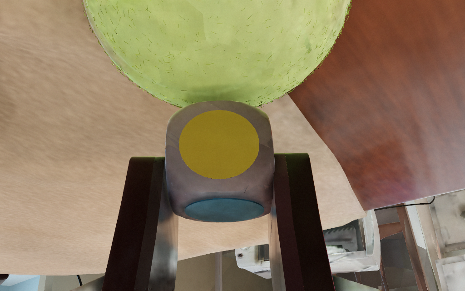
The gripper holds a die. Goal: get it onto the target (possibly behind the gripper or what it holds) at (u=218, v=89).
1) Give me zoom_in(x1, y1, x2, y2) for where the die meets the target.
zoom_in(110, 30, 330, 250)
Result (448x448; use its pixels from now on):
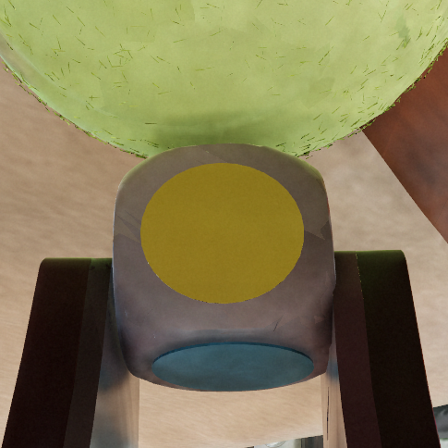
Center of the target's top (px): (221, 121)
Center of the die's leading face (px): (223, 189)
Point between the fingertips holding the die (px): (228, 311)
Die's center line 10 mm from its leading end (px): (225, 276)
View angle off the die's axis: 60°
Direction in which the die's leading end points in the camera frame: [-0.03, -0.89, 0.45]

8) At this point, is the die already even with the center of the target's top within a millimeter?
No
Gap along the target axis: 5.9 mm
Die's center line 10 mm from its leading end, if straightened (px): (225, 276)

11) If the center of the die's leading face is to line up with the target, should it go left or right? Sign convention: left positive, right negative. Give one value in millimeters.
0.2

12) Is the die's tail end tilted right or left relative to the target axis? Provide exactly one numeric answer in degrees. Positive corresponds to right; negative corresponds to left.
0

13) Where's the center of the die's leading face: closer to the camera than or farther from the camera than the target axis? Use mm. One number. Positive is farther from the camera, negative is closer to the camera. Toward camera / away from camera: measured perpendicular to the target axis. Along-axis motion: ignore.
3.7
